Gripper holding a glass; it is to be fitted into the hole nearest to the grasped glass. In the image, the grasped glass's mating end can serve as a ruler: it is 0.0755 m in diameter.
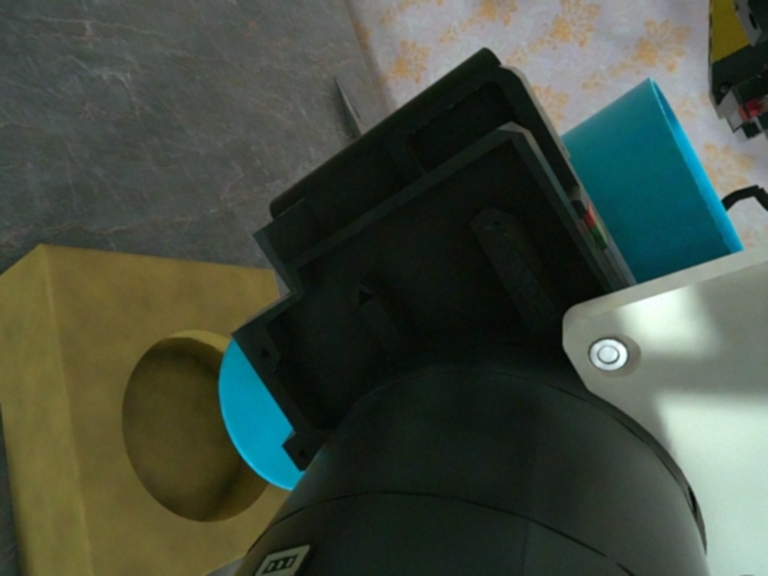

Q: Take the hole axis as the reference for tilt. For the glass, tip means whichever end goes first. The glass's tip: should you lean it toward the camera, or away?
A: toward
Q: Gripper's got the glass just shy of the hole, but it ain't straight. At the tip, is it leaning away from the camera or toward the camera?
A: Away
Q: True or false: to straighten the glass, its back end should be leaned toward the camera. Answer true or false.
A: false
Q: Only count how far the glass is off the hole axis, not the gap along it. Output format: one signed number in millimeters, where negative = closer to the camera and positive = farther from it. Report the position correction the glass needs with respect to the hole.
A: -21
